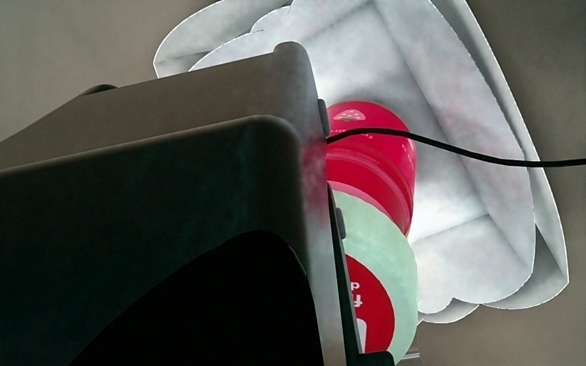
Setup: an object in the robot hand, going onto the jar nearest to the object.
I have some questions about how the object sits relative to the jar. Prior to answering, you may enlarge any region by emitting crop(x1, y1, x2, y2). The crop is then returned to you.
crop(200, 40, 490, 330)
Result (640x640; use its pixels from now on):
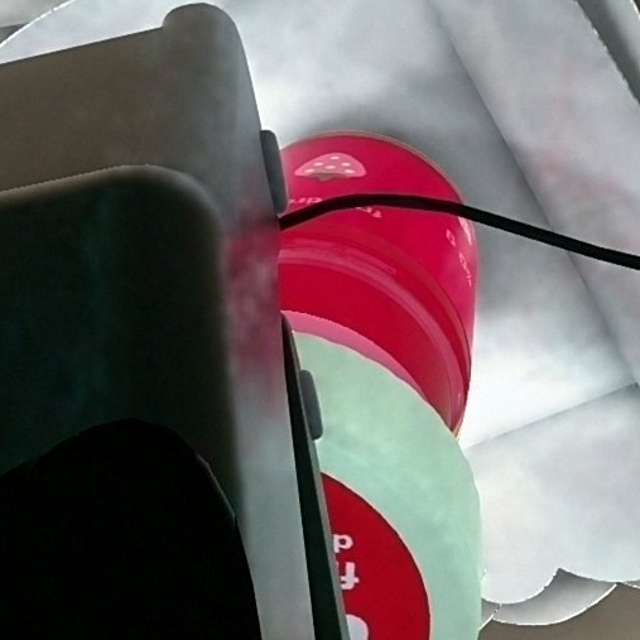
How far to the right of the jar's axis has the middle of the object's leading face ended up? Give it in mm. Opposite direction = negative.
0.4
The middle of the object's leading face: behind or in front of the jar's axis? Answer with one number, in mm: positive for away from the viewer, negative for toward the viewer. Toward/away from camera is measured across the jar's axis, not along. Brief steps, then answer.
Leading end at [262, 514], jar at [279, 457]
Gap along the axis ≈ 17.4 mm
Pushed straight on, it lands at [286, 443]
Its miss has a component of 15.2 px toward the viewer
Scale that way ≈ 5.77 px/mm
Offset = 15.2 / 5.77 = 2.6 mm
Answer: -2.6
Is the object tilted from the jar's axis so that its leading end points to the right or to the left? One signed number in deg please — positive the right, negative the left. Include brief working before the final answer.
Leading end at [262, 514]
10 mm back along its center line: [248, 562]
If it were straight, that would be at [246, 561]
The difference has a component of 2.7 px to the right
At about 8.26 px/mm, that's 2.7 / 8.26 = 0.3 mm
Its back end leans asin(0.3 / 10) = 2° that way, so its leading end points to the left
Answer: -2
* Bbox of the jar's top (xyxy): [123, 309, 445, 588]
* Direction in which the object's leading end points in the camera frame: [0.22, -0.43, 0.87]
